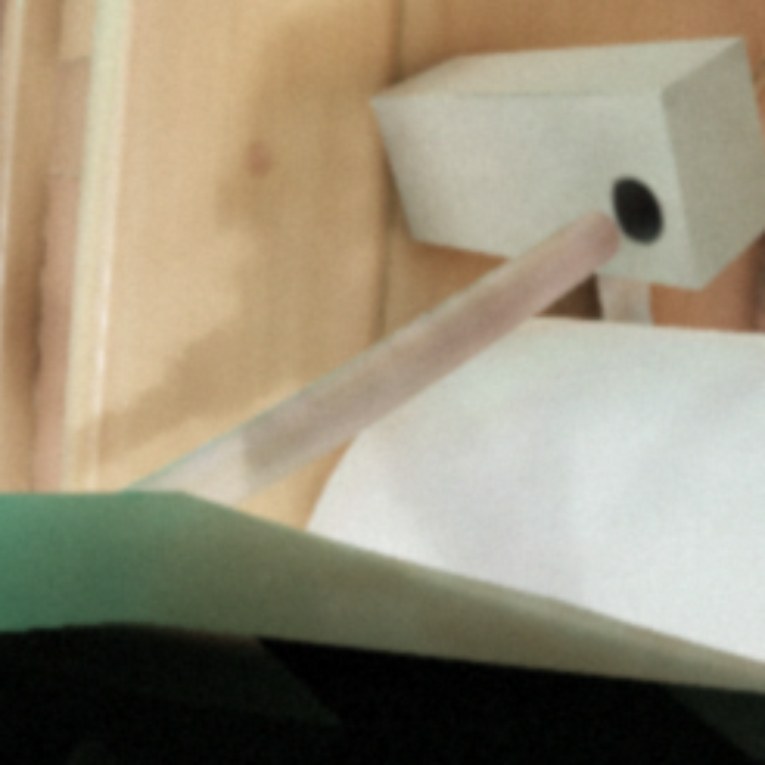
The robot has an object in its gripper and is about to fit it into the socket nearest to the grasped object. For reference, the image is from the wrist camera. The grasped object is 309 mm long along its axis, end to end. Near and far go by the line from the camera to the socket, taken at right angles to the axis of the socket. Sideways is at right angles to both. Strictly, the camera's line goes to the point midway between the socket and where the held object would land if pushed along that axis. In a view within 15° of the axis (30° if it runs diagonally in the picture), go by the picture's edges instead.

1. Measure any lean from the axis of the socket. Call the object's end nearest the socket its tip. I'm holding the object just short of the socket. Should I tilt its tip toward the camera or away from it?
Away from the camera.
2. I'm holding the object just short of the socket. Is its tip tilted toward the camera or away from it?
Toward the camera.
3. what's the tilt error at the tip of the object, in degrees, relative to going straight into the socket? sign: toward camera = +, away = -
+5.7°
